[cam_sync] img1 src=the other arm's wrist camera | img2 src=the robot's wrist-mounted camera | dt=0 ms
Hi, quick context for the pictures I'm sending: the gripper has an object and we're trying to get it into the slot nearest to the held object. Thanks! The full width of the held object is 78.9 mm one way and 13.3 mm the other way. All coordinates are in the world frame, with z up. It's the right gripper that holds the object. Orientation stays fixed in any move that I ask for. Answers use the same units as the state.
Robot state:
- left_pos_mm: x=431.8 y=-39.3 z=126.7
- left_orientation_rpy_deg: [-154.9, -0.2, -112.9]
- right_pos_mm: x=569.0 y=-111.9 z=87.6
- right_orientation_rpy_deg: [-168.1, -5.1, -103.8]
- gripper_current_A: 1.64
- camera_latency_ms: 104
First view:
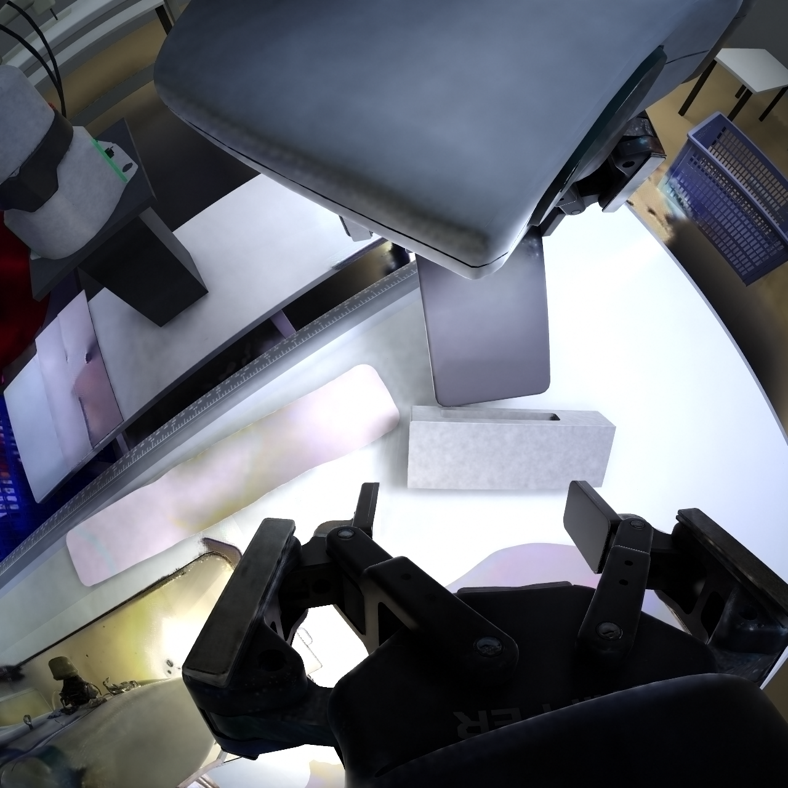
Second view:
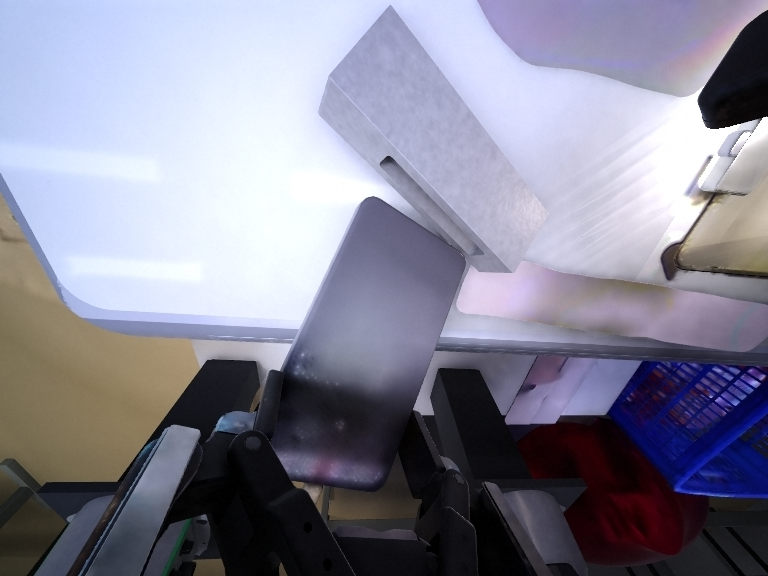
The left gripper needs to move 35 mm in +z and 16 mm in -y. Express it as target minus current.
x=0.0 y=-16.0 z=35.0
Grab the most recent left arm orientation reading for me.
[-154.9, -0.2, -112.9]
